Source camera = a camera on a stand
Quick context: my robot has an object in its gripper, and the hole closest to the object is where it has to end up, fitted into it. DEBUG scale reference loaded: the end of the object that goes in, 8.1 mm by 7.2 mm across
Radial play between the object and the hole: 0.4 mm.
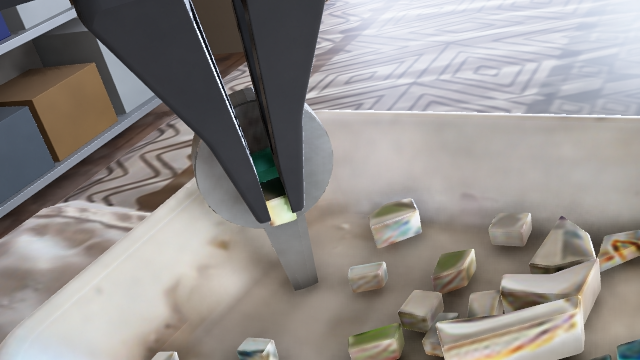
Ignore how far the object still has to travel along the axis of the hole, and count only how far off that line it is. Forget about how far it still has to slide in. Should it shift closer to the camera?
Yes

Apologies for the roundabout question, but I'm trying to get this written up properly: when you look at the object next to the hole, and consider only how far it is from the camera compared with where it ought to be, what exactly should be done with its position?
Move it closer to the camera

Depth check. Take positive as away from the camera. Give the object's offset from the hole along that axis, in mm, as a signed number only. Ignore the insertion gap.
+4
